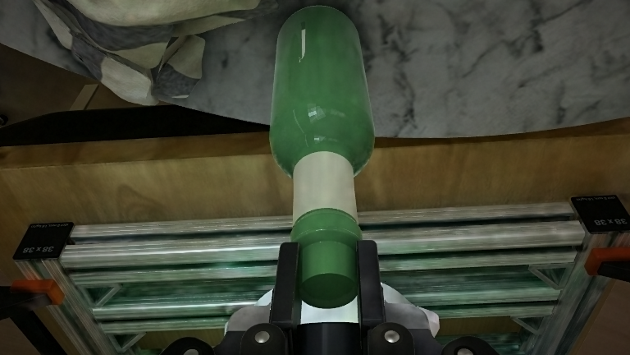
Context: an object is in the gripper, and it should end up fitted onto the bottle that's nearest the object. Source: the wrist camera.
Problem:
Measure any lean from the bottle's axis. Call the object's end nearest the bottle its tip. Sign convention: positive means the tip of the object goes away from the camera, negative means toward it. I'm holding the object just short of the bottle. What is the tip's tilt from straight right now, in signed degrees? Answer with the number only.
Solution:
-27

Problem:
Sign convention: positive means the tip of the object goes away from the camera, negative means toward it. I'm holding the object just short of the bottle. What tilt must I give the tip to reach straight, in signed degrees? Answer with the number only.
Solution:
27

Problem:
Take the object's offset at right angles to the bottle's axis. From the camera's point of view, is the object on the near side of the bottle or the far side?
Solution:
The far side.

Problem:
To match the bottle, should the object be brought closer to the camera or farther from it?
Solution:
Closer

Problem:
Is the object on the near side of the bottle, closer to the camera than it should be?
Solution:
No
